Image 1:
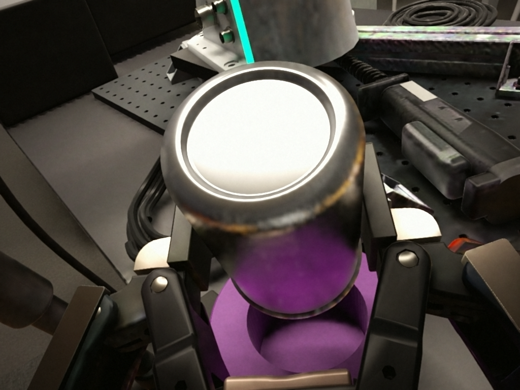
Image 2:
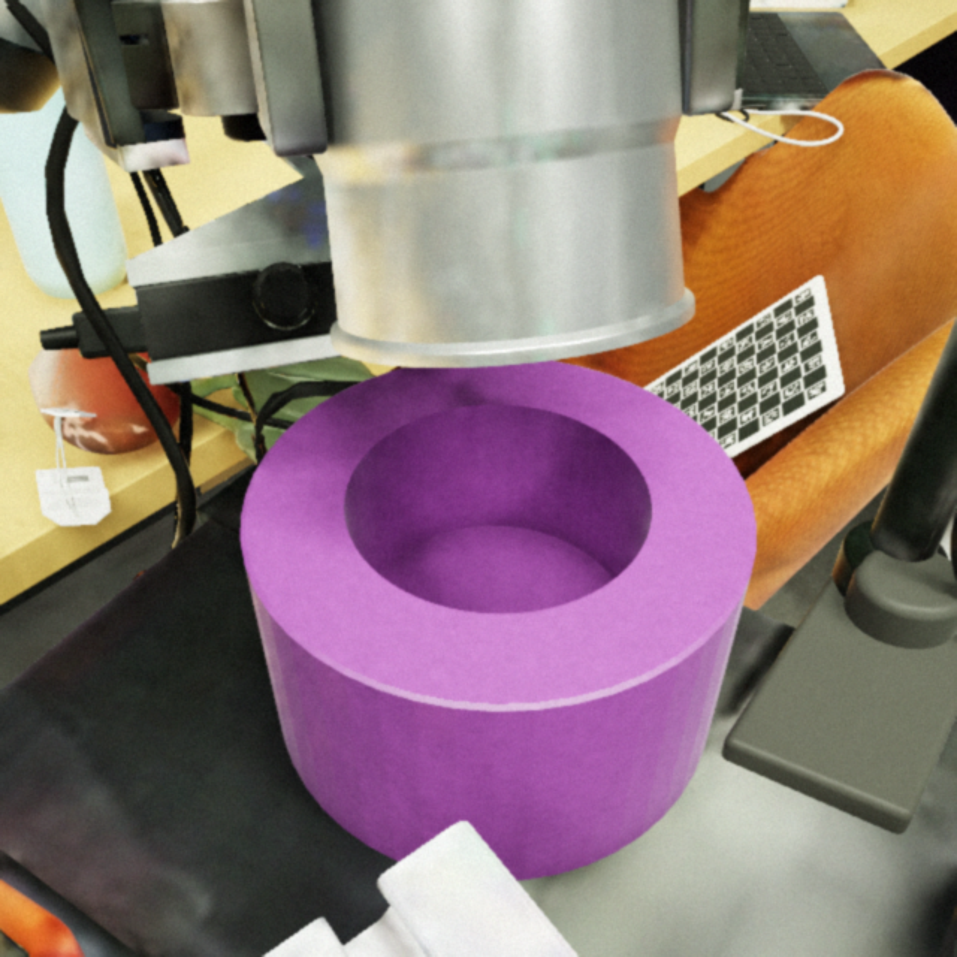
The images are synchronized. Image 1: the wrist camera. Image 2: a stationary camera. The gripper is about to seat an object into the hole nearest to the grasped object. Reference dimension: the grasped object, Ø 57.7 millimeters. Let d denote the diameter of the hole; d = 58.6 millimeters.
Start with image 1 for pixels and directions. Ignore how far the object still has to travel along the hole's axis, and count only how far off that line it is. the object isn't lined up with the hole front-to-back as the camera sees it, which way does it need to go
forward, toward the camera
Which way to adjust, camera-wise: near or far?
Near.
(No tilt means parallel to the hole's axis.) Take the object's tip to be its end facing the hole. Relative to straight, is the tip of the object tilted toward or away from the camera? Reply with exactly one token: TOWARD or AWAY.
AWAY
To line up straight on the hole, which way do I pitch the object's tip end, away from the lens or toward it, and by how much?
Toward the lens, 21°
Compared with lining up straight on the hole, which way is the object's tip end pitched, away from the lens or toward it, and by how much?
Away from the lens, 21°
